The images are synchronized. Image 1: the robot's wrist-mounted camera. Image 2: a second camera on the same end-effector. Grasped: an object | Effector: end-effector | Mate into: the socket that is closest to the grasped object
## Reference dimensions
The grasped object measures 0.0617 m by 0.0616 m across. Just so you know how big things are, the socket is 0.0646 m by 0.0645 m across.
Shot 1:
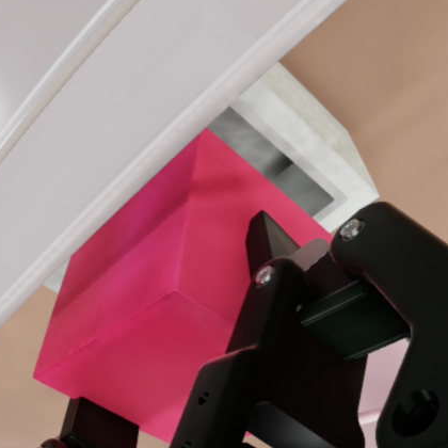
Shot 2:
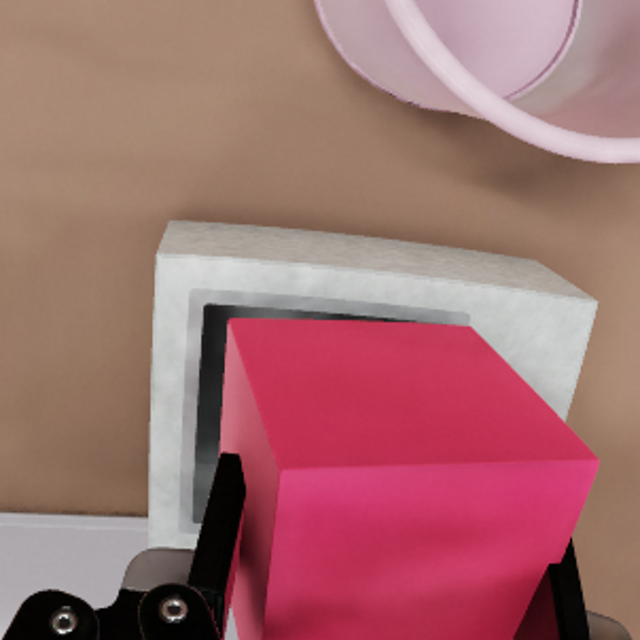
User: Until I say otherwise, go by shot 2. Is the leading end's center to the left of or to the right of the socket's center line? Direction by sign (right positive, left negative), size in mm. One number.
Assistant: 5.2
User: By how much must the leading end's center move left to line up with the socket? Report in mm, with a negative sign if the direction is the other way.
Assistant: 5.2
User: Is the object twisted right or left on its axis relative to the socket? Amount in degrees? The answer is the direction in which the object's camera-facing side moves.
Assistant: 1° left
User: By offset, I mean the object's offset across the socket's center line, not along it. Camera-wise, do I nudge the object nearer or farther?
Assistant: farther
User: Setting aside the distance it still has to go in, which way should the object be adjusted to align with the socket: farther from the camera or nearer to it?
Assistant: Farther
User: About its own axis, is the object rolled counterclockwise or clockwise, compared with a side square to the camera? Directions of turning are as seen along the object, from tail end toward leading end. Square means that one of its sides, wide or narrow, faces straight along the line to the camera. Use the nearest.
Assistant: Clockwise
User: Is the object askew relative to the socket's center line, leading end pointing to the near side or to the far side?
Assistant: Near side
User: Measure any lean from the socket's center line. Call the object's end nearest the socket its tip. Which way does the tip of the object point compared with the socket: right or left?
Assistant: Left
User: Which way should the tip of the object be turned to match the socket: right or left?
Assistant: Right
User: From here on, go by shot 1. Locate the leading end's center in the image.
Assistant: [204, 230]
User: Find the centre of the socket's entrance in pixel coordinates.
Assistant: [206, 205]
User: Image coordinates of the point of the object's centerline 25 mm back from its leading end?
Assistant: [198, 287]
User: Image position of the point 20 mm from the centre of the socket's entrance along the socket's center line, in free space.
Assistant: [209, 245]
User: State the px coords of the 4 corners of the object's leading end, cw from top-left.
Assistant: [80, 224], [200, 121], [333, 234], [207, 309]
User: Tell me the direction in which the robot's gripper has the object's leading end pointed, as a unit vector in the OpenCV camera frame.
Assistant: [0.05, -0.64, 0.76]
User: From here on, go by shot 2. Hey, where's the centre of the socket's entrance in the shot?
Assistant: [317, 428]
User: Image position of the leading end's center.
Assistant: [338, 430]
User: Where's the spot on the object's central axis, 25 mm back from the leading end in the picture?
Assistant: [366, 486]
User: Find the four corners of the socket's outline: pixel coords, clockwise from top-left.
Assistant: [203, 303], [455, 325], [409, 531], [191, 523]
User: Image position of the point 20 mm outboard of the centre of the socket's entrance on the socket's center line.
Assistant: [327, 464]
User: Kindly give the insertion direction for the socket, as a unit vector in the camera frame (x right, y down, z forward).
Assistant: [-0.11, -0.51, 0.85]
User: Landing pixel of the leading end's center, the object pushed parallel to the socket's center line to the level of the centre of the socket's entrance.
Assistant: [334, 418]
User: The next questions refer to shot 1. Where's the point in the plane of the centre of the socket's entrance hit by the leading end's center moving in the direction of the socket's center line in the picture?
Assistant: [203, 217]
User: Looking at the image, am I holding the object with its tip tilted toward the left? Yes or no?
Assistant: No
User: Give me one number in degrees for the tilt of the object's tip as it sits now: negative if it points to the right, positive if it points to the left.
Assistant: -8°
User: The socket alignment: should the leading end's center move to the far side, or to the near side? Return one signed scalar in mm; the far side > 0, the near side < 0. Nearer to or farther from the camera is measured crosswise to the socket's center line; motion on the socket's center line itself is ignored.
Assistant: -5.2
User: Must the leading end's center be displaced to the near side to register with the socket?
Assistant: Yes
